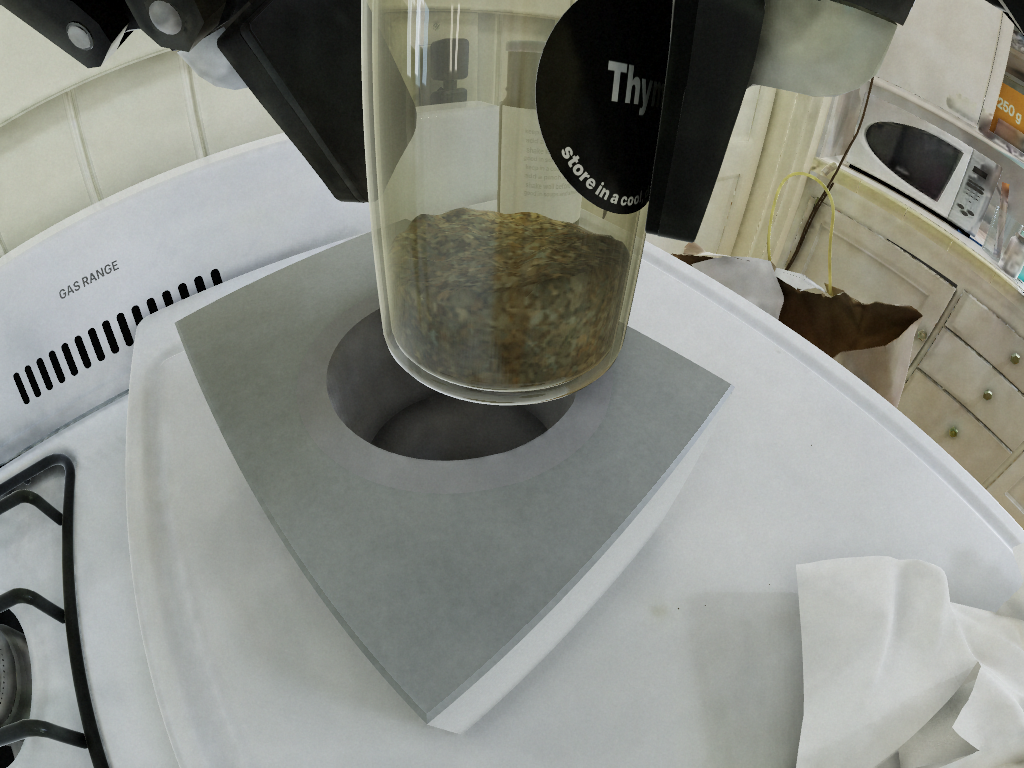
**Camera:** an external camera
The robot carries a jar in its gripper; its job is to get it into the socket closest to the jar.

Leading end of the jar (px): (503, 338)
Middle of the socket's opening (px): (452, 356)
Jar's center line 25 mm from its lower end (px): (509, 207)
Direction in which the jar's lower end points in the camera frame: [-0.05, 0.77, 0.63]
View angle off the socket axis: 50°
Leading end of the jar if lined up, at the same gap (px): (452, 350)
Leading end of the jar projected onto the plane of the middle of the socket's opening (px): (503, 345)
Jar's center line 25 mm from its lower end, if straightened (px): (506, 211)
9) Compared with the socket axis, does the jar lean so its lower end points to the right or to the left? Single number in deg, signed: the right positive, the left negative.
-1
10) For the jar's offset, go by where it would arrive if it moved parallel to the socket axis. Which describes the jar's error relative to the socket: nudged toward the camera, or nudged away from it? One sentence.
It's nudged away from the camera.
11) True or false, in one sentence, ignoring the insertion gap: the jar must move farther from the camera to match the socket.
False, it must not move farther from the camera.
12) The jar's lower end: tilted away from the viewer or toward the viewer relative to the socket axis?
Toward
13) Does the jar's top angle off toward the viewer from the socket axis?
No
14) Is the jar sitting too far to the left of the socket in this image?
No
